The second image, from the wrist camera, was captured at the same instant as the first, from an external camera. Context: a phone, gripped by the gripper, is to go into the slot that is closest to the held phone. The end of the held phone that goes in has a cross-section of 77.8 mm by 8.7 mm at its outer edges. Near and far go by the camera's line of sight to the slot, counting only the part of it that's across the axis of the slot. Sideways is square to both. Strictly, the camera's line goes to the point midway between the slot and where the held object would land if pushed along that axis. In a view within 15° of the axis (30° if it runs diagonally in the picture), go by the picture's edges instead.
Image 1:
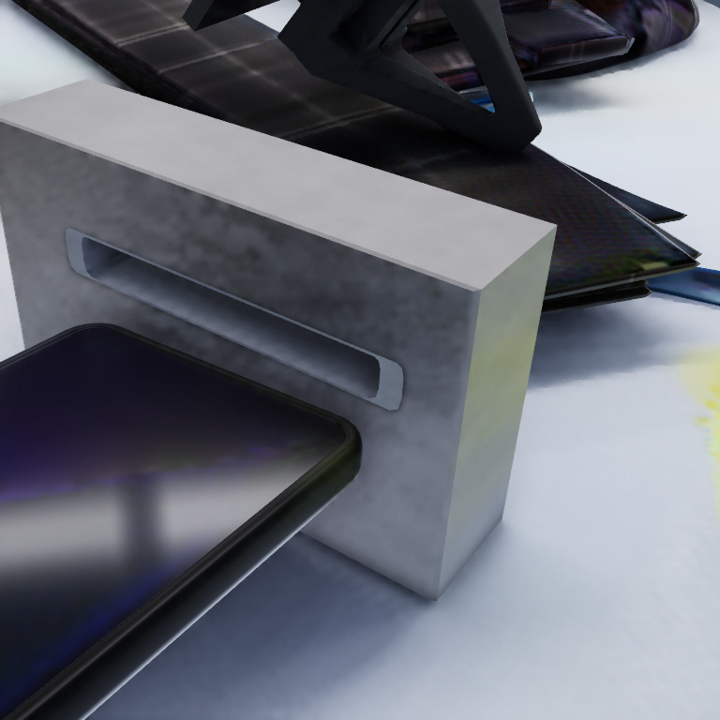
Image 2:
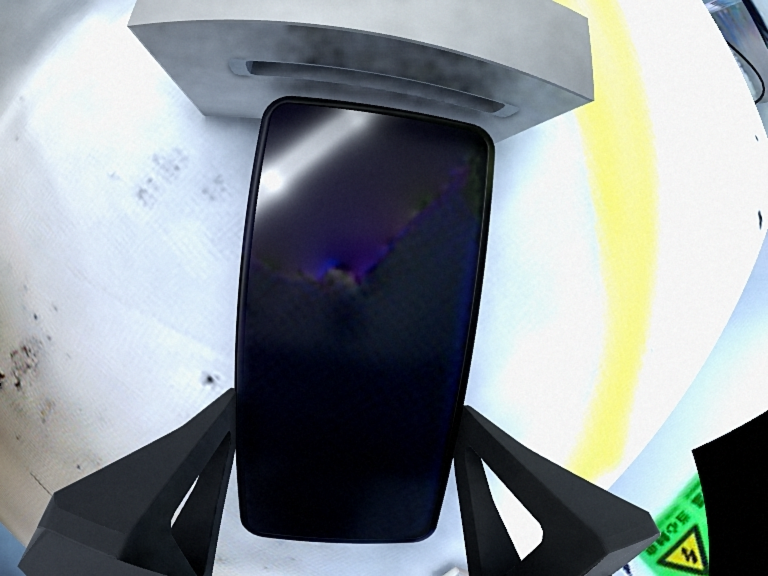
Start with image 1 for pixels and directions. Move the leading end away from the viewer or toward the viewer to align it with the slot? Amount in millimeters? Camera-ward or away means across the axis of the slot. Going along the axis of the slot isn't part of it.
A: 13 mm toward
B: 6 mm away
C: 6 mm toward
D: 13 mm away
C
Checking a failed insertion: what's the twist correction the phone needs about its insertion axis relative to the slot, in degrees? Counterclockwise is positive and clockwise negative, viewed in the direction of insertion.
-4°
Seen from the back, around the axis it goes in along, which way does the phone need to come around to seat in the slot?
Clockwise
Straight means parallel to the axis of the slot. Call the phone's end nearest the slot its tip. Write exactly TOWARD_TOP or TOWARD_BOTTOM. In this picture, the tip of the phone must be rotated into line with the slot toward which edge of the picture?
TOWARD_TOP
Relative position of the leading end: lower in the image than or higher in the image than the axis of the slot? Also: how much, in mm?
lower, 13 mm
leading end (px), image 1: [225, 381]
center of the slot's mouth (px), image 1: [218, 312]
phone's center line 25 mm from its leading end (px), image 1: [138, 437]
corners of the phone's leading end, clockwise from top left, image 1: [107, 317], [363, 420], [362, 456], [112, 349]
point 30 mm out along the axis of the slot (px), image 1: [110, 379]
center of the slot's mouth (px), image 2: [379, 81]
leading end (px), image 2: [384, 109]
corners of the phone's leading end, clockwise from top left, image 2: [278, 92], [487, 125], [478, 133], [281, 102]
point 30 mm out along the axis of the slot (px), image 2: [368, 177]
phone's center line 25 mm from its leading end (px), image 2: [375, 181]
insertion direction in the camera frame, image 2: [0.11, -0.99, -0.11]
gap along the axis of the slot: 3 mm
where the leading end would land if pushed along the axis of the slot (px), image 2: [385, 100]
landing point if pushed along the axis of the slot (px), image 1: [236, 374]
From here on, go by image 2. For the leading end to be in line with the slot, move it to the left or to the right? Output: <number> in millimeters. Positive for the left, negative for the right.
2
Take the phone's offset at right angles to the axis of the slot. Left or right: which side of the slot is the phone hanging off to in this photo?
right
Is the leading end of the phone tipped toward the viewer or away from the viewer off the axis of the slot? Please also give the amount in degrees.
away, 2°
